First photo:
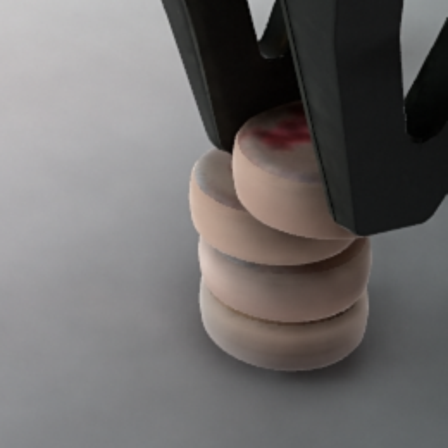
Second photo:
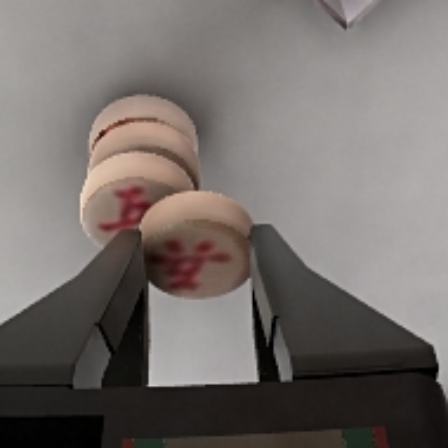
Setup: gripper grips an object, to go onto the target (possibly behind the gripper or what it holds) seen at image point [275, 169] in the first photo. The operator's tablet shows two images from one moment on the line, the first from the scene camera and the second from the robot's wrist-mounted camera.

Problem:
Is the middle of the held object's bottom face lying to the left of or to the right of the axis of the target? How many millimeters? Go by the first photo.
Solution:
Right, 7.5 mm
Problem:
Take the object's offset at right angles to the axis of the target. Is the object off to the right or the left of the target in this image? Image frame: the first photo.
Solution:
The right
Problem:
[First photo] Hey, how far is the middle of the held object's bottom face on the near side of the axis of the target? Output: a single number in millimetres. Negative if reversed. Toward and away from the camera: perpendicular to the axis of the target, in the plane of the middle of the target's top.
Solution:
11.2
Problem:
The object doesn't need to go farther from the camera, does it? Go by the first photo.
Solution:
Yes, it does.
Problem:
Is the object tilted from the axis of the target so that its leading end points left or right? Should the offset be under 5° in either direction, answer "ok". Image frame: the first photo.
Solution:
ok
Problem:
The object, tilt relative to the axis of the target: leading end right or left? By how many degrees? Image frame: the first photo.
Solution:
Right, 1.0°
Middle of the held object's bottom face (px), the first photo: (326, 195)
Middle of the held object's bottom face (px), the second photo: (197, 230)
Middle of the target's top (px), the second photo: (137, 222)
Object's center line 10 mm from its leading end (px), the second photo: (197, 263)
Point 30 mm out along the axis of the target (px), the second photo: (131, 323)
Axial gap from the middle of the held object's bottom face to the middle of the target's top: 2.6 mm
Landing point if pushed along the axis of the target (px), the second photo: (197, 222)
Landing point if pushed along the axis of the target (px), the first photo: (326, 210)
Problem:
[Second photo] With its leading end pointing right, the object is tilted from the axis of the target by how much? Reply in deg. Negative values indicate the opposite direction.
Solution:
0.1
